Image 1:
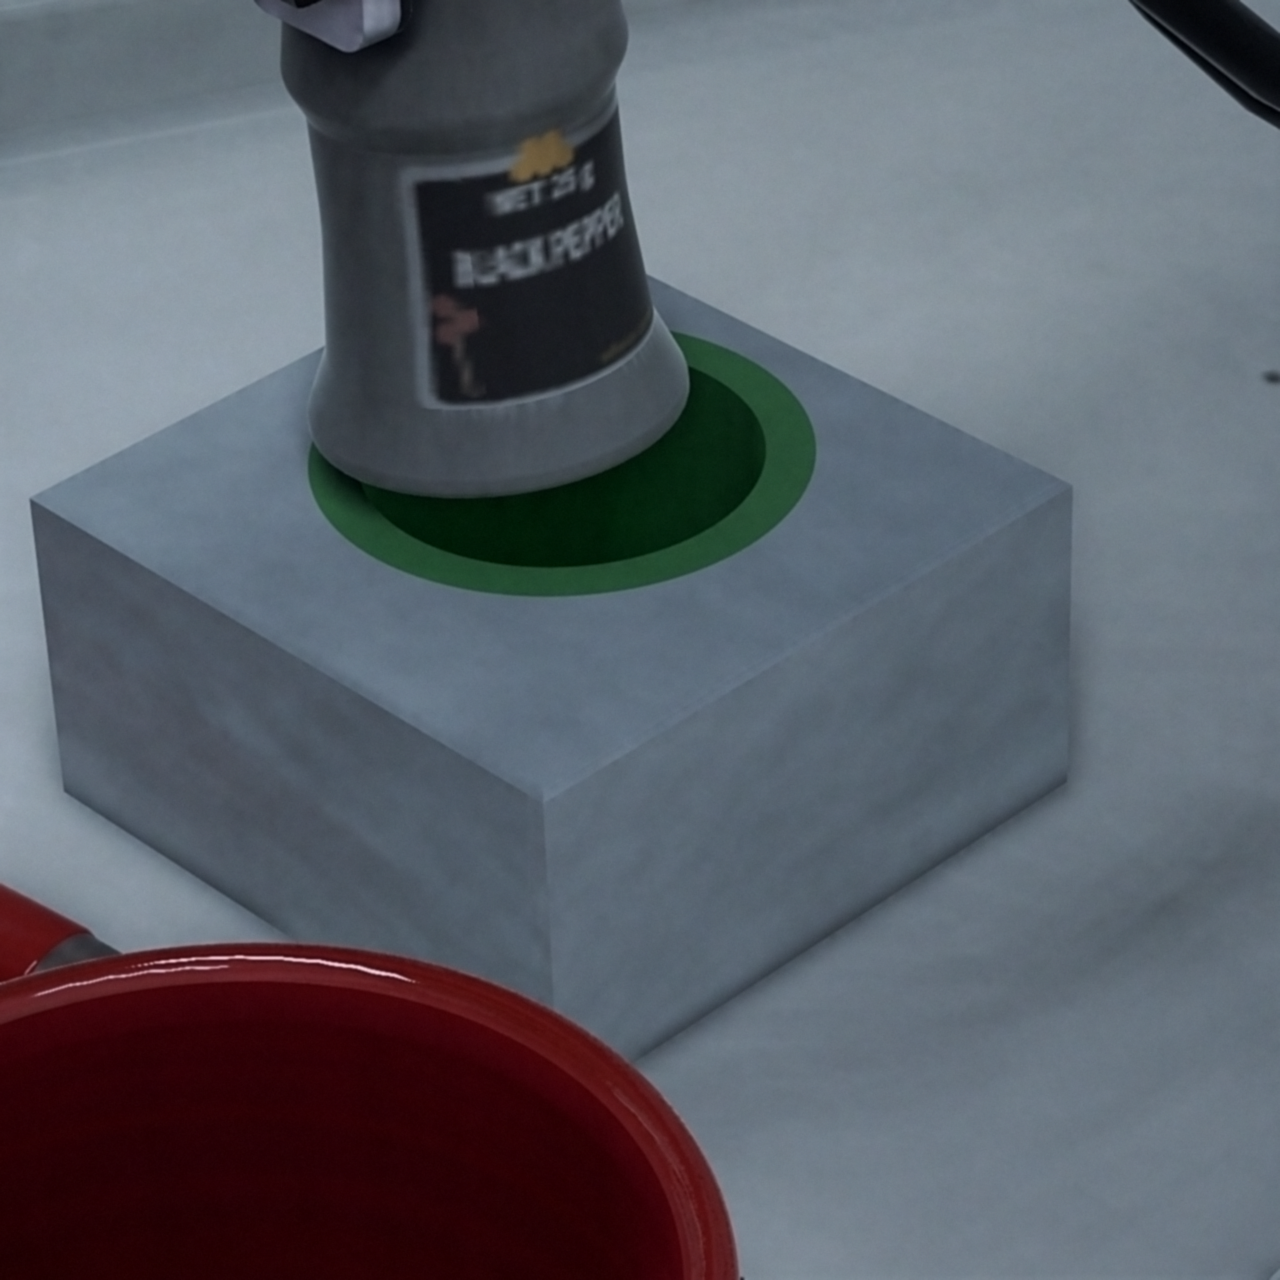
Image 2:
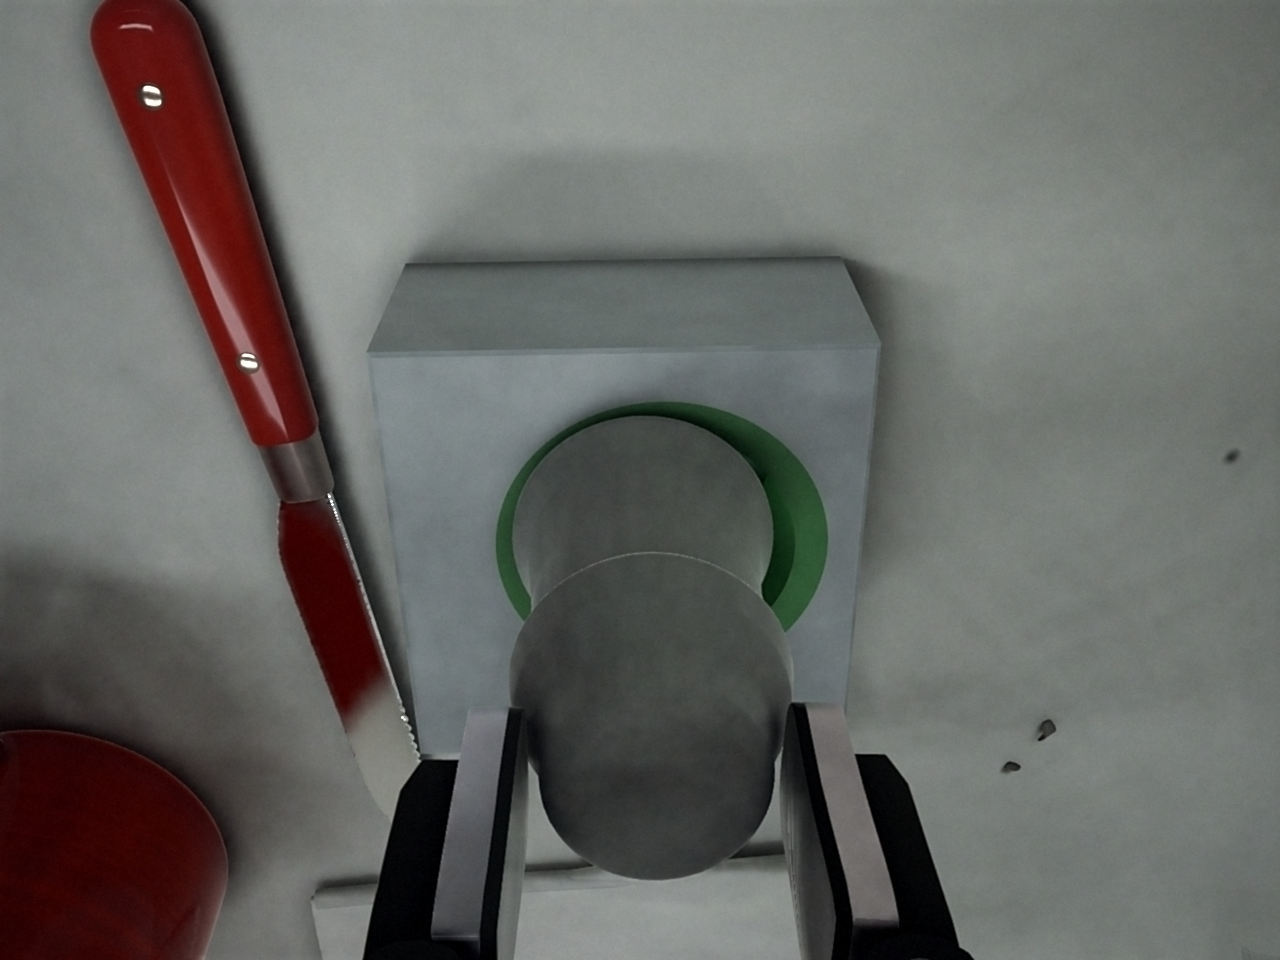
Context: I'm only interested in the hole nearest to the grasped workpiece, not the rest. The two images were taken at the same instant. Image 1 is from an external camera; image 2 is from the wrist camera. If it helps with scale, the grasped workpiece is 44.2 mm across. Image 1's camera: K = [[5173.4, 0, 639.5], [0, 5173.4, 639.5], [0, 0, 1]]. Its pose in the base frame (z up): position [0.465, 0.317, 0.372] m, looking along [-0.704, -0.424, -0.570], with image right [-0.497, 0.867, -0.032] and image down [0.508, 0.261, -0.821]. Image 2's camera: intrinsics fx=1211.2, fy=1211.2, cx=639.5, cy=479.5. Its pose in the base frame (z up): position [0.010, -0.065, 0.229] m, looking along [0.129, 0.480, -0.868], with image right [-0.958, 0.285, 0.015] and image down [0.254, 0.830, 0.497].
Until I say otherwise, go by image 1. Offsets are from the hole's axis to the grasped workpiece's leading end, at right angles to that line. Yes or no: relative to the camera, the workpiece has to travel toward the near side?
Yes

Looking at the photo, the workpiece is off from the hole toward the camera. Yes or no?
No

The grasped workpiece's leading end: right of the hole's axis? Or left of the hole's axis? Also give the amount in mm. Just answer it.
Left, 7 mm

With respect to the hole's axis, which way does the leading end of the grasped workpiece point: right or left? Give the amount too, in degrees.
Right, 4°

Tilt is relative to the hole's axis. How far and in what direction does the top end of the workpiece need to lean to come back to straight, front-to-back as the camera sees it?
5° toward the camera

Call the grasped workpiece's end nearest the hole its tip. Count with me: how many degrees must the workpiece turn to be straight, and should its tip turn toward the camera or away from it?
5 degrees, away from the camera.
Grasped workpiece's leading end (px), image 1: (499, 408)
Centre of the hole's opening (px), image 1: (561, 453)
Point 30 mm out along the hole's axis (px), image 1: (551, 229)
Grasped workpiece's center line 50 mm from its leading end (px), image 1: (449, 10)
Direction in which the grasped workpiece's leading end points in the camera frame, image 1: [0.10, 0.86, 0.50]
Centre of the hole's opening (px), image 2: (662, 550)
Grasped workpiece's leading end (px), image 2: (642, 534)
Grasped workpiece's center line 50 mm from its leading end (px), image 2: (652, 700)
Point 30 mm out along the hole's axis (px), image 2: (667, 656)
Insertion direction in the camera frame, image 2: [-0.02, -0.50, 0.87]
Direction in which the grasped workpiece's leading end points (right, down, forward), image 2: [-0.02, -0.40, 0.91]
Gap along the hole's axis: 5 mm
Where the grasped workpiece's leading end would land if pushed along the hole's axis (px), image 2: (642, 519)
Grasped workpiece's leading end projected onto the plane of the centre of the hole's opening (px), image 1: (501, 444)

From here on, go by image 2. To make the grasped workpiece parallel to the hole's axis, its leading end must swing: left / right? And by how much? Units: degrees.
Right, 1°

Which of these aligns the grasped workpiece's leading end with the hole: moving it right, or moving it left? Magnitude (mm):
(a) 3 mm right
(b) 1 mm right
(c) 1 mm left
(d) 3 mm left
a
